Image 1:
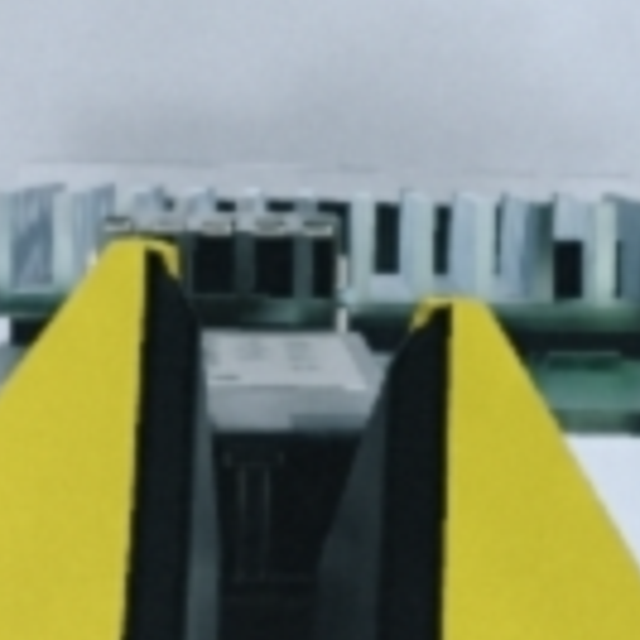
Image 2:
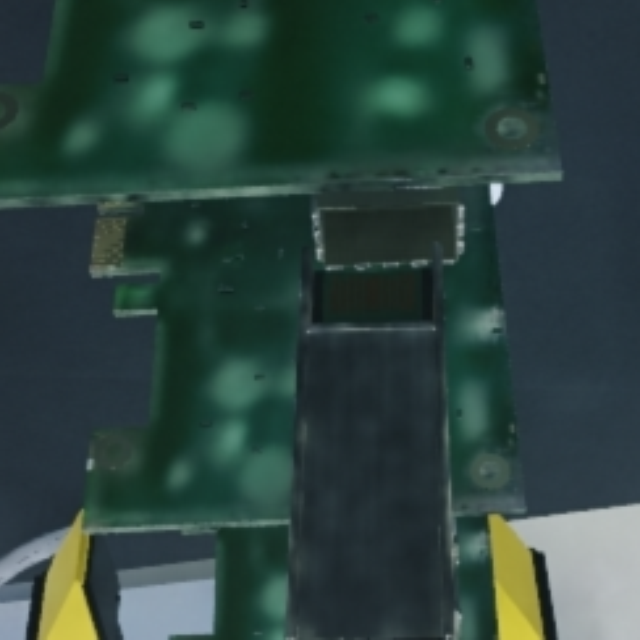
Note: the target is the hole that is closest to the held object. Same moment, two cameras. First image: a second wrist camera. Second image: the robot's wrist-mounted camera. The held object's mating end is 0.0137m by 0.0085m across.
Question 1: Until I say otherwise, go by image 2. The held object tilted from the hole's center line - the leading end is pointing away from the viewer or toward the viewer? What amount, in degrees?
1 degree away
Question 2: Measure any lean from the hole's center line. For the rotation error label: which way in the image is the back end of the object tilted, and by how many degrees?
Left, 2°
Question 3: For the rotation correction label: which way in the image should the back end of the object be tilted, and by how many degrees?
Right, 2°
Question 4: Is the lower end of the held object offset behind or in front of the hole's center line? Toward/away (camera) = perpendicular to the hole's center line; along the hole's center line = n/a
in front
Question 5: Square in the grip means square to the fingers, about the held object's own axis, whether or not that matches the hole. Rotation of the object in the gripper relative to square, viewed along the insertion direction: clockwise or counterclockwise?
Counterclockwise
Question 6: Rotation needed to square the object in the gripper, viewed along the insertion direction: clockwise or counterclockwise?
Clockwise
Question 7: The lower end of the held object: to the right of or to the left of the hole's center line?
left
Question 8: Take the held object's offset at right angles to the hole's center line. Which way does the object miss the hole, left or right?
left
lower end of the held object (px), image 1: (239, 403)
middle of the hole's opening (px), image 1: (215, 316)
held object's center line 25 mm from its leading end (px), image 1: (244, 450)
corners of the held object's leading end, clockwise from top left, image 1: (120, 327), (361, 331), (358, 479), (118, 476)
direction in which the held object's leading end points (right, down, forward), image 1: [-0.03, 0.01, 1.00]
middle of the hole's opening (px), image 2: (389, 235)
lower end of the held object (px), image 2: (373, 263)
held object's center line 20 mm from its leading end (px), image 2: (372, 443)
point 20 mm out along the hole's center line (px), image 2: (397, 403)
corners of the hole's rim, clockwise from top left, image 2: (318, 209), (457, 202), (456, 259), (324, 266)
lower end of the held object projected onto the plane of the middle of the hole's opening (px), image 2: (371, 209)
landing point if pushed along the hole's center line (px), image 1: (242, 394)
